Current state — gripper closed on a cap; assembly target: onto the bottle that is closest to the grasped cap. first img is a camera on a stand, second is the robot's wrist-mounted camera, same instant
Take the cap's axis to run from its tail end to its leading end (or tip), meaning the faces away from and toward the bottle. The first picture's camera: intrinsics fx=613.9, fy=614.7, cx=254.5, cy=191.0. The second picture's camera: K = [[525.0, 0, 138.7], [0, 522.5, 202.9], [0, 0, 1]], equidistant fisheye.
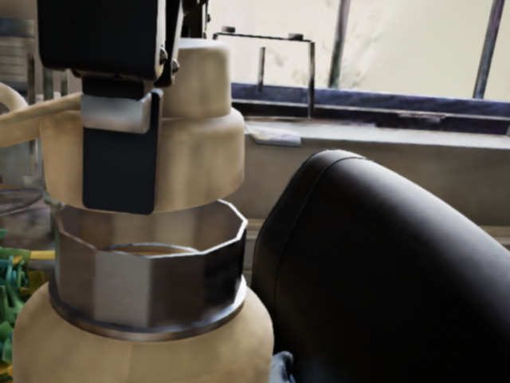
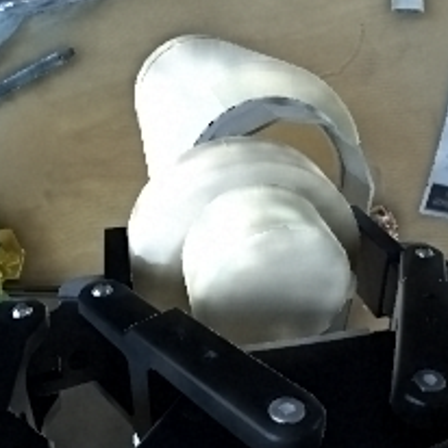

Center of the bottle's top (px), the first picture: (153, 216)
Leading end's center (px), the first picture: (147, 180)
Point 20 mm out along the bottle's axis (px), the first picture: (155, 159)
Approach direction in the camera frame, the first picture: [-0.10, 0.94, 0.32]
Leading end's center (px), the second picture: (234, 236)
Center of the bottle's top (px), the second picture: (290, 207)
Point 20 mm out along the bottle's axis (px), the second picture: (309, 231)
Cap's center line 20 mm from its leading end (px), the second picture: (248, 269)
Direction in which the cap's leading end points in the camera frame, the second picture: [-0.04, -0.45, 0.89]
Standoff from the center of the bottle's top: 6 mm
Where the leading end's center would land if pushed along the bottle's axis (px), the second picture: (231, 229)
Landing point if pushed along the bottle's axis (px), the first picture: (146, 194)

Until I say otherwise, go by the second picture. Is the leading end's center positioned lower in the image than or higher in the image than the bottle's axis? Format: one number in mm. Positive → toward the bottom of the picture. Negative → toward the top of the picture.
7

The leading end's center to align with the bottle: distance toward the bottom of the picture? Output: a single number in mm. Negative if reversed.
-7

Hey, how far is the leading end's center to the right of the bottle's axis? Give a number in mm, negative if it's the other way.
-20

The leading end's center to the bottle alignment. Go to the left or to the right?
Right

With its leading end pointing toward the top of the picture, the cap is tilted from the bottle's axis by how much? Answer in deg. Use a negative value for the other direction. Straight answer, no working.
5

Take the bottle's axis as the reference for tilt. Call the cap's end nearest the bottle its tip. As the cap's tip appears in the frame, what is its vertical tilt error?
Tip tilted up

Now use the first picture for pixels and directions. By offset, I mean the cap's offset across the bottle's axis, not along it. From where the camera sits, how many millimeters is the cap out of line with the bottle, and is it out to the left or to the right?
3 mm, to the left

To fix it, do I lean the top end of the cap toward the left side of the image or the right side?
Right side

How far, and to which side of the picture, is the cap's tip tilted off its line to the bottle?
5° to the right
